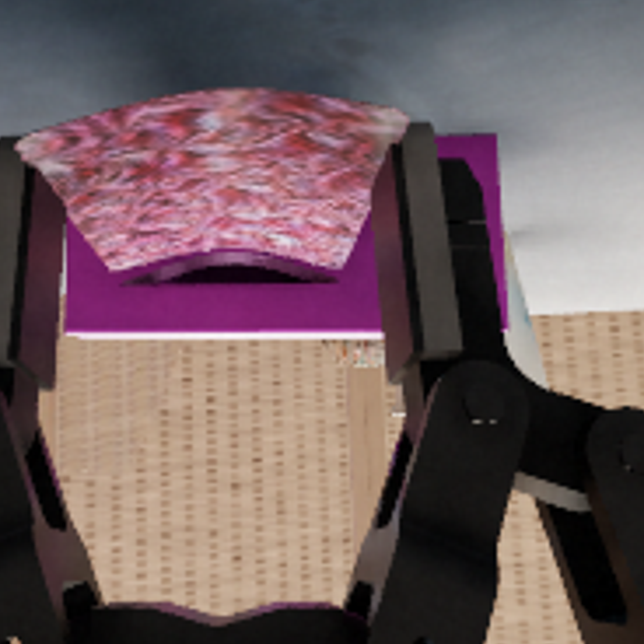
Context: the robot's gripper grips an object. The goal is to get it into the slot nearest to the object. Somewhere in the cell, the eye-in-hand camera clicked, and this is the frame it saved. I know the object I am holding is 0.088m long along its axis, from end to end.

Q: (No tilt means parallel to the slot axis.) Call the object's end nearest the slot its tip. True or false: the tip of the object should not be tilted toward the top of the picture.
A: False
